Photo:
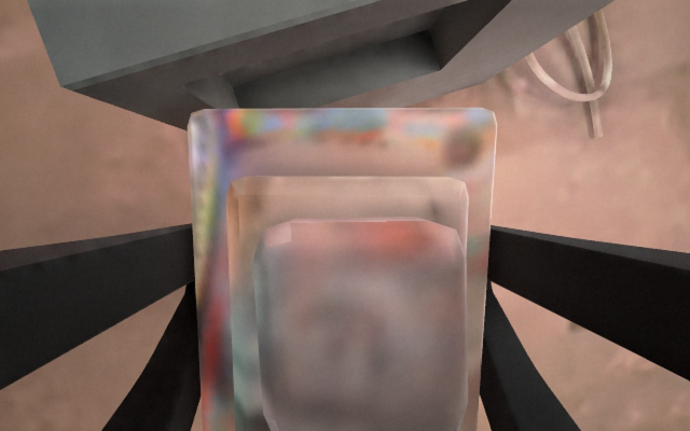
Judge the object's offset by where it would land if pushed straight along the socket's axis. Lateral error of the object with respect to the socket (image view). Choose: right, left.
Left
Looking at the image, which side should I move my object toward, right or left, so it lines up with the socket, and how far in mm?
Right, 4.3 mm
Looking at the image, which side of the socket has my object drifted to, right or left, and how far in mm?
Left, 4.3 mm
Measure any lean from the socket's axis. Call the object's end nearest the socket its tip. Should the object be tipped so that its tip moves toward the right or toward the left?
Its tip should move toward the left.
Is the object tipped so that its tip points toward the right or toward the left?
Its tip points toward the right.
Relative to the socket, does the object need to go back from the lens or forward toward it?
Forward toward the lens, 3.7 mm.
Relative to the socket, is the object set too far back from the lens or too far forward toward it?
Too far back from the lens, 3.7 mm.
